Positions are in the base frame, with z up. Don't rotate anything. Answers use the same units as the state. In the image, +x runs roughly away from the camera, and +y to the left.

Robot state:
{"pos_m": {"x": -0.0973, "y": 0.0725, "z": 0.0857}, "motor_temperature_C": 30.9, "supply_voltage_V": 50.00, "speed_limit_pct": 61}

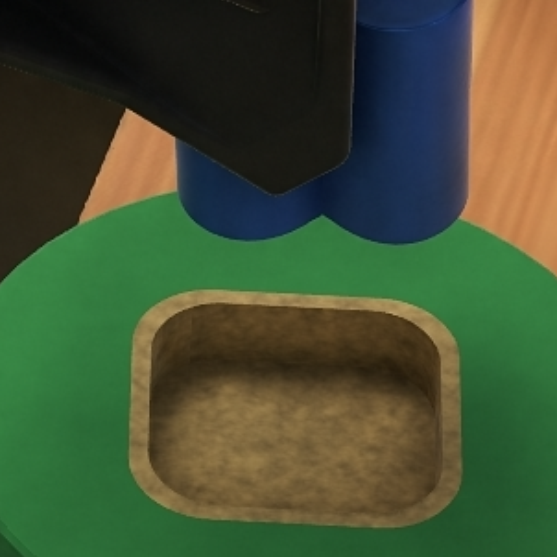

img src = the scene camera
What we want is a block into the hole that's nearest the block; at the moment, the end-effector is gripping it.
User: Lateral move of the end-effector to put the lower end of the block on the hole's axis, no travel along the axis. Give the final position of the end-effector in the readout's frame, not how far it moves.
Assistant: {"x": -0.1088, "y": 0.0736, "z": 0.0857}
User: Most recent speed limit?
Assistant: 61%
